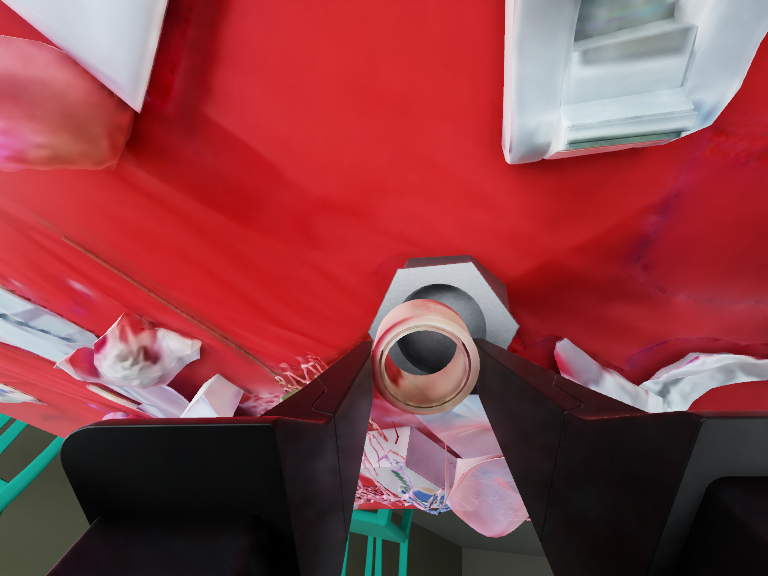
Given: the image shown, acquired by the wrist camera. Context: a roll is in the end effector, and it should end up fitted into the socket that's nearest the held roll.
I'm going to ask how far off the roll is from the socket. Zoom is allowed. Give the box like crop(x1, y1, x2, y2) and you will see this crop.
crop(330, 260, 530, 460)
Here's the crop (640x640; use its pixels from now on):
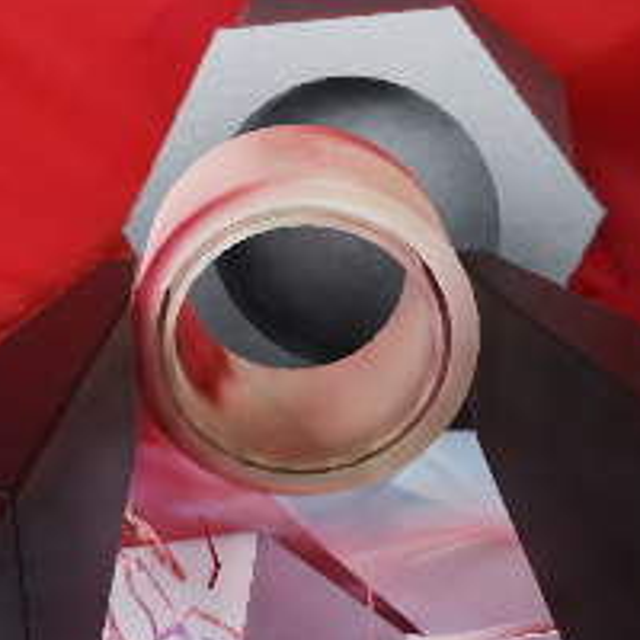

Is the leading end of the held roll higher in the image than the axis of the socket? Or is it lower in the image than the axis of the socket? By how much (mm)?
4.7 mm lower

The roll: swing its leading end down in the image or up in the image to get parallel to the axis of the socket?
Down

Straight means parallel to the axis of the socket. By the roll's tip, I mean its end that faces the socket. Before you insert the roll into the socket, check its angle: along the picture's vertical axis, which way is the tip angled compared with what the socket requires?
Up

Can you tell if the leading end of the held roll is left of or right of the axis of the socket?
Left

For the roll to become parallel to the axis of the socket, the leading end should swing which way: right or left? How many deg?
9.4° right

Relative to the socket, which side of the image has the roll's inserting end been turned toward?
Left

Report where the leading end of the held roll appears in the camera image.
(294, 267)

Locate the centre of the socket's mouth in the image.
(348, 222)

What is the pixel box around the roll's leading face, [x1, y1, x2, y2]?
[147, 124, 445, 398]

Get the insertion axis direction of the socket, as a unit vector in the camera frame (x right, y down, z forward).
[0.24, 0.01, 0.97]

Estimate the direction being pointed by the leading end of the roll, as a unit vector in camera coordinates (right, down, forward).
[0.07, -0.27, 0.96]

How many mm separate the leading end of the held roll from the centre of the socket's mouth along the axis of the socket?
Hard to tell from nearly end-on: probably 0 to 12 mm. A side view would settle it.

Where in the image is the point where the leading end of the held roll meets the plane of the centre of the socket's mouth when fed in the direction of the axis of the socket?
(301, 256)

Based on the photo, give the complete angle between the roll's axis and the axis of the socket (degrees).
18.9
